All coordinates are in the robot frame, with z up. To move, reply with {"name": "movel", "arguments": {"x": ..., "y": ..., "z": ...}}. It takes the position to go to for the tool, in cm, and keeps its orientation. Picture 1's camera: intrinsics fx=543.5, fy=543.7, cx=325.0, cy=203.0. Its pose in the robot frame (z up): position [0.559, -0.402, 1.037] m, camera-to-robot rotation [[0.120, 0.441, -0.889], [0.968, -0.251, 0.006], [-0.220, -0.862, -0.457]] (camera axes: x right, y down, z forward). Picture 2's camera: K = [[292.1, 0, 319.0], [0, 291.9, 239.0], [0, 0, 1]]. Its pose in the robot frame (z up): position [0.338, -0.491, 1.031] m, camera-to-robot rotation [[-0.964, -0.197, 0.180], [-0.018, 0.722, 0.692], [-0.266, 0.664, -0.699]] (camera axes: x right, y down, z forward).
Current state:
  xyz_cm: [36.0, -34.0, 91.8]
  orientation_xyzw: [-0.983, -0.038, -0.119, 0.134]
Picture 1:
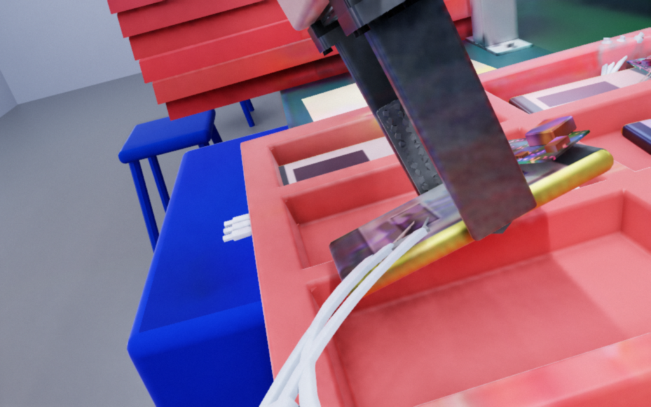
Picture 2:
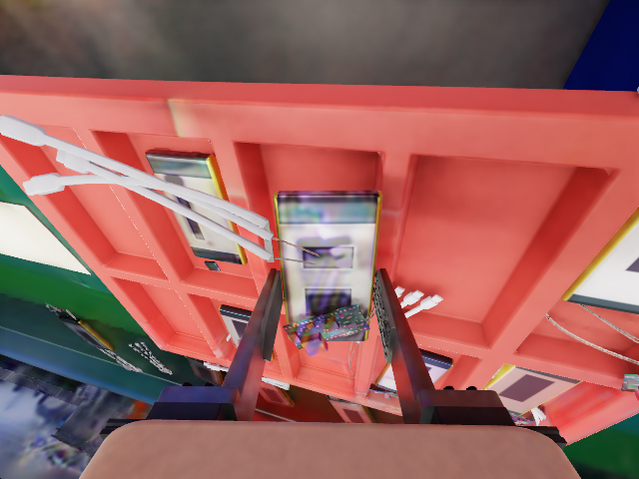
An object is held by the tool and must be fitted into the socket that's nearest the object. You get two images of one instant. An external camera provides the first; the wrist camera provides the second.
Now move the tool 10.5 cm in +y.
{"name": "movel", "arguments": {"x": 36.0, "y": -23.5, "z": 91.8}}
